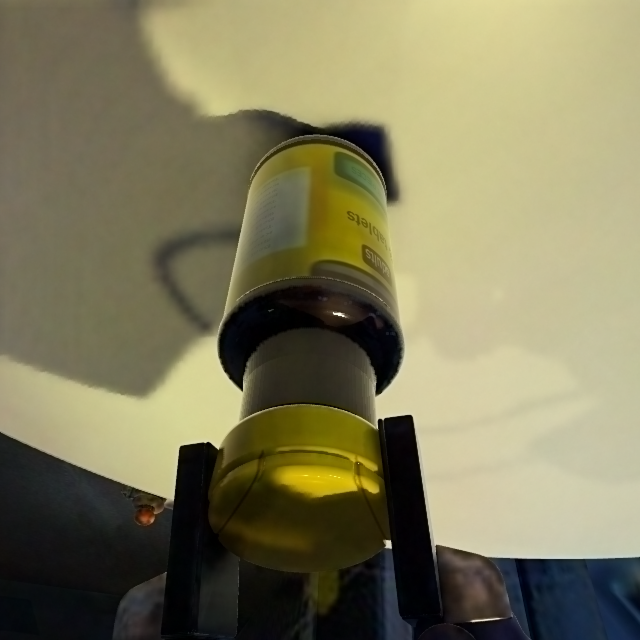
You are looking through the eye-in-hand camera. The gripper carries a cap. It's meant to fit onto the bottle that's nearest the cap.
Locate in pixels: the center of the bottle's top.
(306, 445)
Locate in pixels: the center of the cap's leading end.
(305, 464)
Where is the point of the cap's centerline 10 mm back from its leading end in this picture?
(304, 502)
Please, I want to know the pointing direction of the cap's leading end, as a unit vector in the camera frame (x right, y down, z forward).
[0.01, -0.62, 0.78]
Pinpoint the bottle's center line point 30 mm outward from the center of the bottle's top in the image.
(299, 581)
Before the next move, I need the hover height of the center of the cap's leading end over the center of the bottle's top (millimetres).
3.7
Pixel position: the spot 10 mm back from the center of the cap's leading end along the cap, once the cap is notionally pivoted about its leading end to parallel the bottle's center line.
(303, 505)
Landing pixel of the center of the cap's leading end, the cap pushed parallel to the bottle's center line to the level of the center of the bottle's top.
(306, 449)
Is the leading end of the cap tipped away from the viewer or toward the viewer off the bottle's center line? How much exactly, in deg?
7.3 degrees away
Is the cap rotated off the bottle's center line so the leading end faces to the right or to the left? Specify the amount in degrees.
0.9 degrees left
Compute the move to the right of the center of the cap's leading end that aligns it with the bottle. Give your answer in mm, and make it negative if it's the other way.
0.1
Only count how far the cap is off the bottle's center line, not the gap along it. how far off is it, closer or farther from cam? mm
farther, 2.1 mm
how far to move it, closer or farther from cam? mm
closer, 2.1 mm
